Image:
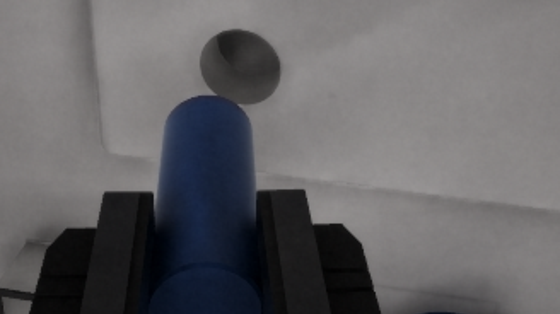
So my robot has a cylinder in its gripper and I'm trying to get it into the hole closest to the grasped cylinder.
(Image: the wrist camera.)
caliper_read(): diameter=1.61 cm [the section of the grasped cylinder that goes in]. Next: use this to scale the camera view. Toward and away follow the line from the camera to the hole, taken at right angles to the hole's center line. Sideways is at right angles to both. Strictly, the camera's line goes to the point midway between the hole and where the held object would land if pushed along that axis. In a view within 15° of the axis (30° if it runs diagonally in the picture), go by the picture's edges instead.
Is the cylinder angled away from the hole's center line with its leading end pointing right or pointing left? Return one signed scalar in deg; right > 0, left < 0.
-13
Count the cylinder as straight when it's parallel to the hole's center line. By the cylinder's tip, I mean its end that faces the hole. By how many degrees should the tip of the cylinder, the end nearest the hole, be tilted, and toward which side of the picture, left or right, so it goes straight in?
13° to the right
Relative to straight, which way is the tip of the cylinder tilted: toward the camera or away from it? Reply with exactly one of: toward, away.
away
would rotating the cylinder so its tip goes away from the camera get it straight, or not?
no
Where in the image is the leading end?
(208, 133)
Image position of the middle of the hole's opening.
(240, 68)
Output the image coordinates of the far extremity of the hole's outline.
(223, 99)
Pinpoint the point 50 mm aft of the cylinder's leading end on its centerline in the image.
(209, 310)
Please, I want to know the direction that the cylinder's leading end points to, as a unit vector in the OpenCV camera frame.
[-0.06, -0.47, 0.88]
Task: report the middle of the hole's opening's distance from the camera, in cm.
19.5 cm
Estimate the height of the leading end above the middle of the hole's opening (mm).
27 mm
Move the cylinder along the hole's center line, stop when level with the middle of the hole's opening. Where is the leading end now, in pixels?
(241, 69)
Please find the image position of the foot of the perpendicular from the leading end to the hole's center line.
(205, 132)
